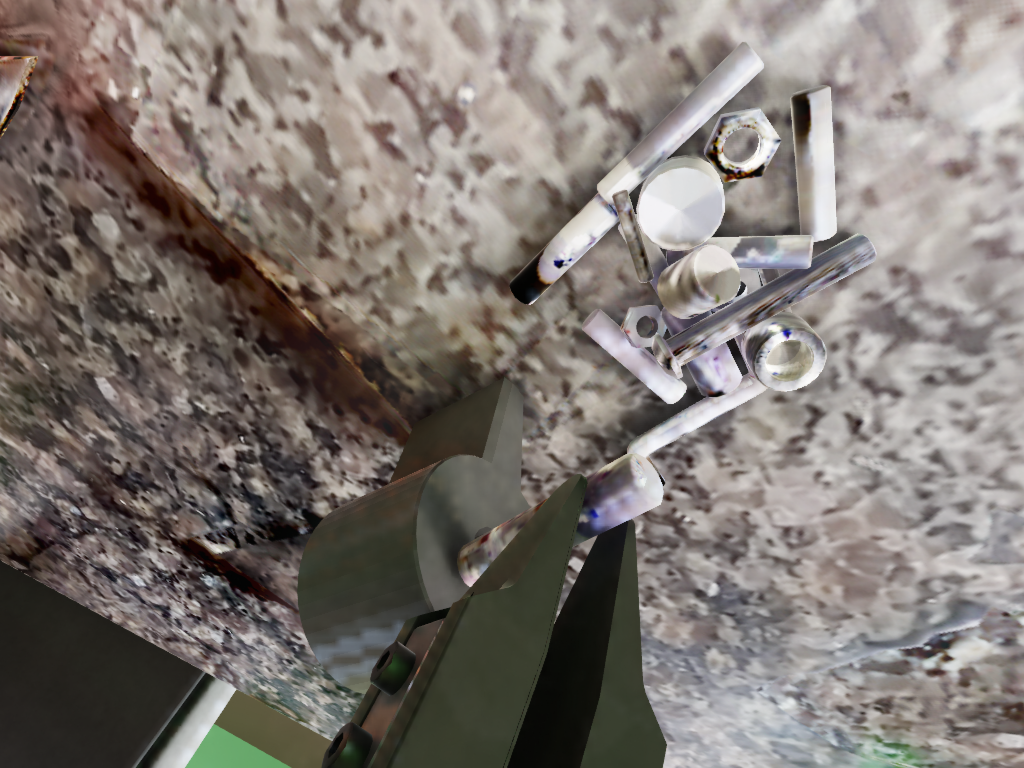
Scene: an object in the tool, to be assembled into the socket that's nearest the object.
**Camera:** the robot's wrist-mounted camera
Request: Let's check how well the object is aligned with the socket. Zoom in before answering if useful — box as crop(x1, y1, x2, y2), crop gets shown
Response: crop(390, 480, 580, 670)
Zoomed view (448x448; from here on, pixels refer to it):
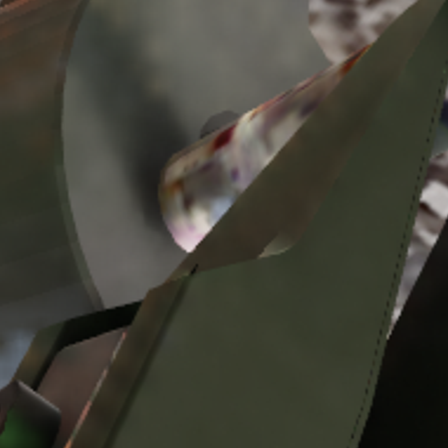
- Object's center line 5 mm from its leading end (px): [234, 188]
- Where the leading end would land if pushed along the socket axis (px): [182, 212]
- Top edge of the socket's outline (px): [220, 110]

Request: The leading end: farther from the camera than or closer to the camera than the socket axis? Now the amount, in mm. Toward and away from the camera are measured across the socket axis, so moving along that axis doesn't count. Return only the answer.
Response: 9.6 mm closer

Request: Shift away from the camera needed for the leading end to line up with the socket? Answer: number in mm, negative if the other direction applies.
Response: 9.6

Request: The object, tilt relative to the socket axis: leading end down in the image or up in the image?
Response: Down

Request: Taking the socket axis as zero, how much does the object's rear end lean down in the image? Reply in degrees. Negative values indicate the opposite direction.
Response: -7
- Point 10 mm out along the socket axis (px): [323, 146]
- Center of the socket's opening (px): [239, 173]

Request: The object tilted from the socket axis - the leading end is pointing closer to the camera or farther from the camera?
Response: Farther

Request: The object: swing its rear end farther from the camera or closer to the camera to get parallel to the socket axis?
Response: Farther
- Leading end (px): [196, 207]
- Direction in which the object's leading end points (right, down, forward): [-0.69, 0.51, 0.52]
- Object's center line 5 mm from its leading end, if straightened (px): [239, 194]
